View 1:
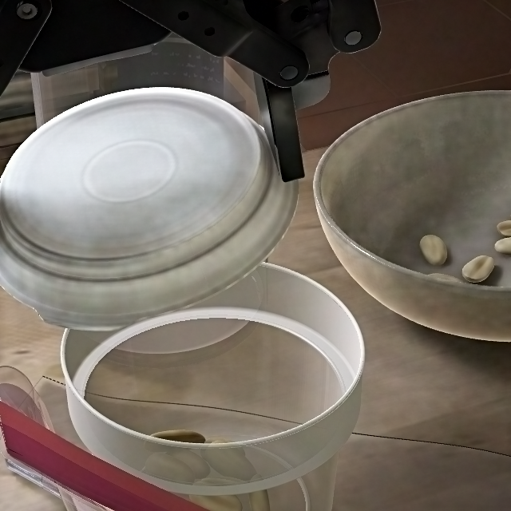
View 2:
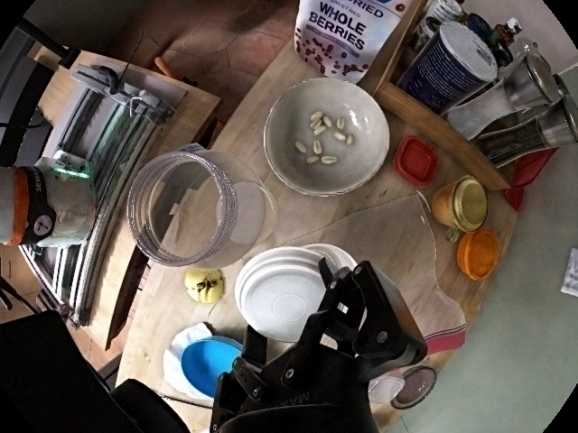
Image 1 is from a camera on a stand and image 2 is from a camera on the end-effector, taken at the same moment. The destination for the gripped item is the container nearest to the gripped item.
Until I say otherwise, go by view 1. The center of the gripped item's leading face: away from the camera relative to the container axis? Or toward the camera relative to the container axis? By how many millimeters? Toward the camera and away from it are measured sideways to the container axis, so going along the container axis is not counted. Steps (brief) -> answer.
View 1: leading end at (138, 210), container at (212, 343)
View 2: leading end at (290, 299), container at (319, 288)
Let g be the gap along the axis, d the offset away from view 1's camera, and s the offset to the right in view 1
s ≈ -20.7 mm
In view 1 it looks 40.0 mm out along the axis: 0.79 g + 0.61 d + 0.02 s = 40.0
In view 2 it looks 1.0 mm out along the axis: 0.32 g - 0.89 d - 0.32 s = 1.0
Solving: g = 36.2 mm, d = 19.3 mm
Answer: 19.3 mm away

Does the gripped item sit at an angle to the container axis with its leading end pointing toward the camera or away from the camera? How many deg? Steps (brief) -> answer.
Leading end at (138, 210)
10 mm back along its center line: (131, 185)
If it were straight, that would be at (136, 182)
The difference has a component of 2.6 px toward the camera
At about 1.76 px/mm, that's 2.6 / 1.76 = 1.5 mm
Its tail end leans asin(1.5 / 10) = 9° that way, so its leading end points away from the camera
Answer: 9° away
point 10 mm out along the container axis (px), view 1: (211, 316)
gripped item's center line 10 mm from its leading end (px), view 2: (290, 306)
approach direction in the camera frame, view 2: [0.02, 0.01, 1.00]
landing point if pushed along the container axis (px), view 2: (291, 287)
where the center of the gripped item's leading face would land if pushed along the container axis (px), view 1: (143, 308)

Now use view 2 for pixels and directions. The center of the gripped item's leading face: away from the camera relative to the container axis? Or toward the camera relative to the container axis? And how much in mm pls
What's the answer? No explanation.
6.3 mm toward

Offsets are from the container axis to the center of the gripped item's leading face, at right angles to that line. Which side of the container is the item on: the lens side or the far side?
the lens side

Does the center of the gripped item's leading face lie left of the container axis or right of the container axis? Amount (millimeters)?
27.7 mm left

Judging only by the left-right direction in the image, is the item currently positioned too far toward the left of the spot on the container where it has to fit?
Yes
